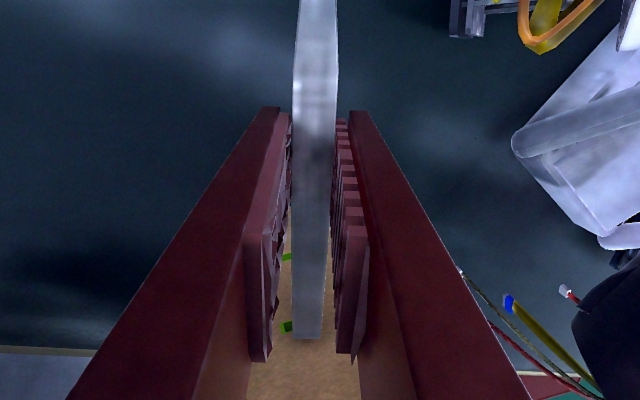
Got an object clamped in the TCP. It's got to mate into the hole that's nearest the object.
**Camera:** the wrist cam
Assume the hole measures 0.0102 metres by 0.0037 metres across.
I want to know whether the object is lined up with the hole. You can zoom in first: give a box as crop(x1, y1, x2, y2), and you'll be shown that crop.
crop(230, 240, 390, 400)
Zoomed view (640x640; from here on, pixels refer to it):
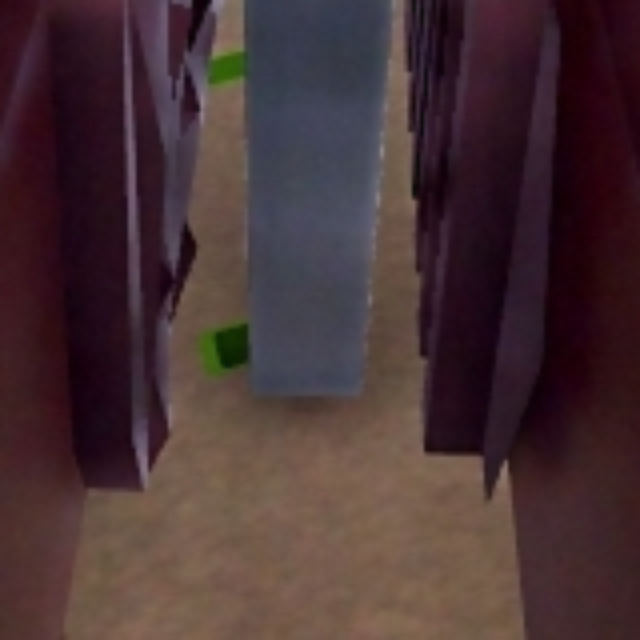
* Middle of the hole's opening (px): (279,333)
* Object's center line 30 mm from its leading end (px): (320,74)
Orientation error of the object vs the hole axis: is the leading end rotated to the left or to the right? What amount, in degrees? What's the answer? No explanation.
Left, 8.1 degrees
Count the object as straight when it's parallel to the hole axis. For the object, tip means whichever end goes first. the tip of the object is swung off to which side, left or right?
left
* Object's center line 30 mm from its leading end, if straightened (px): (251,70)
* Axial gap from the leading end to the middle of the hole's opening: 1.5 mm
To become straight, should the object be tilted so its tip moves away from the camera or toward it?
It should be tilted so its tip moves toward the camera.
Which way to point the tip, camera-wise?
Toward the camera.
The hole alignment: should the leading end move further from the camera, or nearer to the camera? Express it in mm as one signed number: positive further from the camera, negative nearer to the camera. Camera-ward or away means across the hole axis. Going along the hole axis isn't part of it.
6.5
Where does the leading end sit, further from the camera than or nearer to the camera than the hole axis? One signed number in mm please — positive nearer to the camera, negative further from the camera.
6.5
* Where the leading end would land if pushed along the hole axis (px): (308,396)
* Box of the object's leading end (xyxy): [248, 371, 362, 396]
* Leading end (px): (305,383)
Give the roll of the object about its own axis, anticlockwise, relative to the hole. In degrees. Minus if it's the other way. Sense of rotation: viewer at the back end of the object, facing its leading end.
-14.6
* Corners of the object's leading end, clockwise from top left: (249,371), (362,373), (362,396), (248,394)
